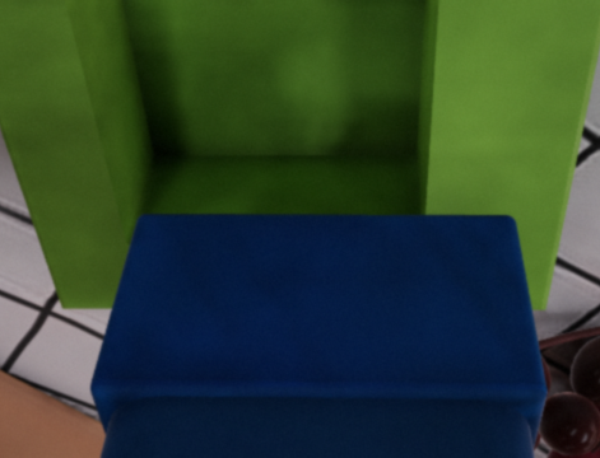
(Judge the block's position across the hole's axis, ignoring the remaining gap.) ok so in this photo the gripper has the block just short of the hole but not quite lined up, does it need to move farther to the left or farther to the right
farther to the left
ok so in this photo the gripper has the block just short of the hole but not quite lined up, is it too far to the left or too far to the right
too far to the right
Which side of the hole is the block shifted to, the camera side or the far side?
The far side, 26 mm.
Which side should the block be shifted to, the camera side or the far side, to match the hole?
The camera side, 26 mm.
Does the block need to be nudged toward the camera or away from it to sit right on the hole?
Toward it
